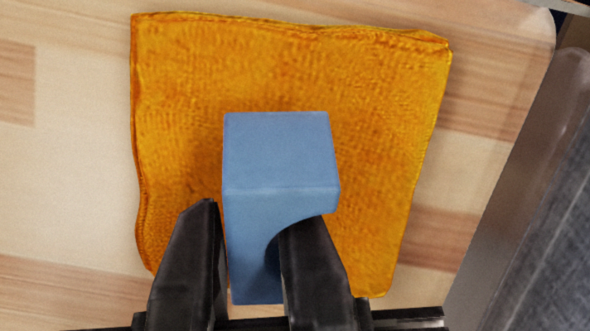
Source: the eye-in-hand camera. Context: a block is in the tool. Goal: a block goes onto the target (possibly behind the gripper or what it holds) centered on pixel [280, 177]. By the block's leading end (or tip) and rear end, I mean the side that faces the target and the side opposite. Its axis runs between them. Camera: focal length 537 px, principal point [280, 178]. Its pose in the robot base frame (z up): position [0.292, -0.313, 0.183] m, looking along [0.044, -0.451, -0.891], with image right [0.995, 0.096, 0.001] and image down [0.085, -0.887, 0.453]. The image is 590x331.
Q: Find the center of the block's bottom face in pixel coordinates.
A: [274, 177]
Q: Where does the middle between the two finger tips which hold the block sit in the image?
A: [252, 215]
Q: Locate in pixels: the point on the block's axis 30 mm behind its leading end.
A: [278, 257]
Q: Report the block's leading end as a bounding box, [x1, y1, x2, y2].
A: [223, 109, 331, 231]
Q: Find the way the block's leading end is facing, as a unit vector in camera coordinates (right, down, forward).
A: [-0.05, -0.76, 0.65]
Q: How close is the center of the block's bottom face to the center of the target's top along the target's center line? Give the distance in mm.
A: 17.0 mm
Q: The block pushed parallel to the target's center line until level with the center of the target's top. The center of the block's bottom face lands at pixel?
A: [274, 156]
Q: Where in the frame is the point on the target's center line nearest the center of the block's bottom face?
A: [280, 200]
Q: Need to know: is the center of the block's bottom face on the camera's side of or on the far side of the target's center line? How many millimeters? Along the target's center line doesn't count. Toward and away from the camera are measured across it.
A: camera's side, 8.3 mm
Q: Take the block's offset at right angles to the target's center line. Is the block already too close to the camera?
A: Yes
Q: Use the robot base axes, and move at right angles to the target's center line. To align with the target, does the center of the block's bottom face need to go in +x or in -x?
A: +x
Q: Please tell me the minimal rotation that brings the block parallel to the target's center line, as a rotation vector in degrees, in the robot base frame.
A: [-22, -5, 0]
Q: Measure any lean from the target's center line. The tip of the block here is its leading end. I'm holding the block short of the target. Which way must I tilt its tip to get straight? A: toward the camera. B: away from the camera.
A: B
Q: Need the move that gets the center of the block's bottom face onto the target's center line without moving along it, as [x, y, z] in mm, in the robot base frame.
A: [2.9, -8.1, 0.0]
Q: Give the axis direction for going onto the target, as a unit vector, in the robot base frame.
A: [0.00, 0.00, -1.00]
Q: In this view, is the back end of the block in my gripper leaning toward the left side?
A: No
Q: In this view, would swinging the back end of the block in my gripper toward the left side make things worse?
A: No
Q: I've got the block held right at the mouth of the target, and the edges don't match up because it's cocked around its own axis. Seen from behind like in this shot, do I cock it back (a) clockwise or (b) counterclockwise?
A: a
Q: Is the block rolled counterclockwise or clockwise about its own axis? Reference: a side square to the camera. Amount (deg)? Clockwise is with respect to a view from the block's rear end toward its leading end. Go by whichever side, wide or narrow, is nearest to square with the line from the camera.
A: clockwise, 4°
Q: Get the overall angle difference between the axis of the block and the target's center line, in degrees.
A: 23°
